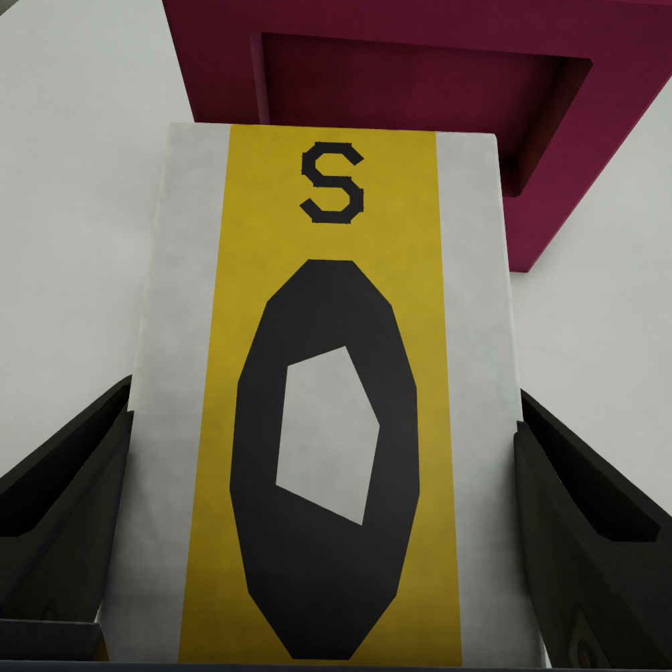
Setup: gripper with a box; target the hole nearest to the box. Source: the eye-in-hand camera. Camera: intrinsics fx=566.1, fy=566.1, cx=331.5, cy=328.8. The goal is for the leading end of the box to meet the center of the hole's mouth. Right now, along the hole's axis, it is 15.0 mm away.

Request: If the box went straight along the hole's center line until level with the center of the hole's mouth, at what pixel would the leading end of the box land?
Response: (335, 136)
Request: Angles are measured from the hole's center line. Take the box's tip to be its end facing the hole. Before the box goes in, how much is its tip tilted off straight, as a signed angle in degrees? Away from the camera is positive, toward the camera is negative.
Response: -3°
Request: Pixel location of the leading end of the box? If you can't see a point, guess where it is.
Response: (330, 185)
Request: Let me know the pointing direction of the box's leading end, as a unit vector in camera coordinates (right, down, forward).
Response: [0.02, -0.94, 0.34]
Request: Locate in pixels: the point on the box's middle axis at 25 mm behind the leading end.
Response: (328, 279)
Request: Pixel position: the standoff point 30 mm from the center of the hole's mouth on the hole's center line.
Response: (401, 232)
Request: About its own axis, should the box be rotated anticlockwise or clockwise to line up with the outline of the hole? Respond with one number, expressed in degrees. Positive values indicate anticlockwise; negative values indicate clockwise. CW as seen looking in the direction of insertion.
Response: 0
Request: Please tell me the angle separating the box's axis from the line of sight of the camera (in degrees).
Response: 56
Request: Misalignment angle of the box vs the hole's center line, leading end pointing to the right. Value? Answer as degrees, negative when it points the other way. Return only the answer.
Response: -3
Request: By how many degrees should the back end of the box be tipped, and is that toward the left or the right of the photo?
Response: 3°, toward the left.
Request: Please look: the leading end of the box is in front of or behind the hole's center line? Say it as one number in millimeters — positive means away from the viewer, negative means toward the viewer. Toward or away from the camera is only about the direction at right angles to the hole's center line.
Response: 4.4
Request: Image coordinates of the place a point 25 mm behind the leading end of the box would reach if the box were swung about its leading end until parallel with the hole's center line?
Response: (322, 276)
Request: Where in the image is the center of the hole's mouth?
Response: (405, 127)
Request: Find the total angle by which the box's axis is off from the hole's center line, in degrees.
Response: 4
